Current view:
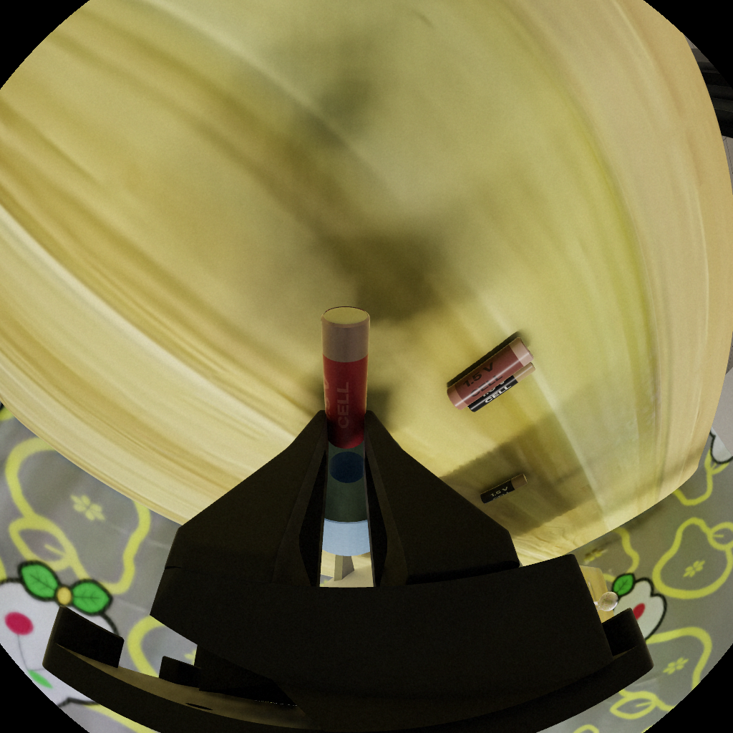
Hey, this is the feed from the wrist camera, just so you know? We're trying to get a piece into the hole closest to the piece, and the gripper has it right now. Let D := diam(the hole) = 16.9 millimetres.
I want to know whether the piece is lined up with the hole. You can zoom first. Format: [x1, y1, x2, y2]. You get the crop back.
[240, 290, 490, 540]
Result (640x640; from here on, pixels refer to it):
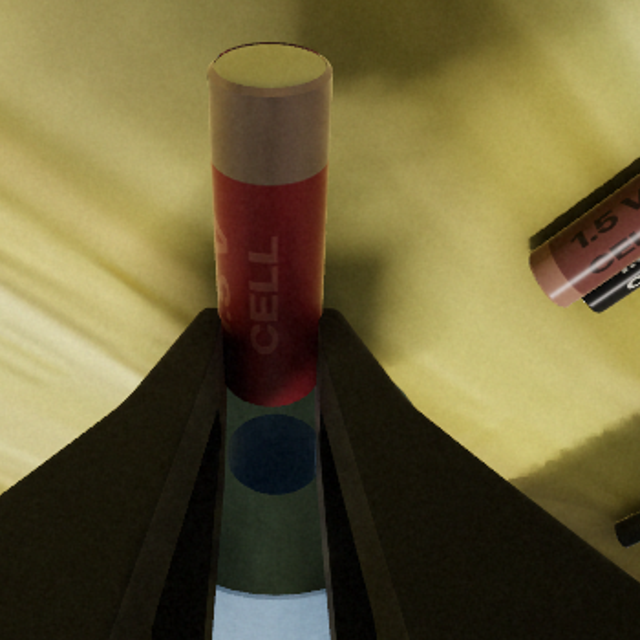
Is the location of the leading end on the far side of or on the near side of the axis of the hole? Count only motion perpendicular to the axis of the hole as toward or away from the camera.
near side
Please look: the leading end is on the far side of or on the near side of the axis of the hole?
near side
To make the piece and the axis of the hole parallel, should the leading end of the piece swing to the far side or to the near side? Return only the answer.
far side
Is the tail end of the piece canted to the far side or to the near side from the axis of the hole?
far side
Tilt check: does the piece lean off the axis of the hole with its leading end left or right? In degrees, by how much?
0 degrees
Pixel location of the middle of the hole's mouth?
[275, 453]
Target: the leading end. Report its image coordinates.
[270, 378]
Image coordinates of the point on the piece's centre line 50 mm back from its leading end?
[270, 67]
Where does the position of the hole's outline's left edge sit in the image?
[226, 452]
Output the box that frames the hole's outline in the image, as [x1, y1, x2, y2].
[226, 414, 323, 494]
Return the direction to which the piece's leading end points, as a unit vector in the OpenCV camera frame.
[-0.04, 0.84, 0.55]
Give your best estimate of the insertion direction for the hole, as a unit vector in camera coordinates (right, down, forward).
[-0.04, 0.78, 0.63]
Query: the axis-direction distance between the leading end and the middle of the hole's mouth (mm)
23.8 mm
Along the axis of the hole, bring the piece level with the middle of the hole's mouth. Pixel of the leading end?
[271, 463]
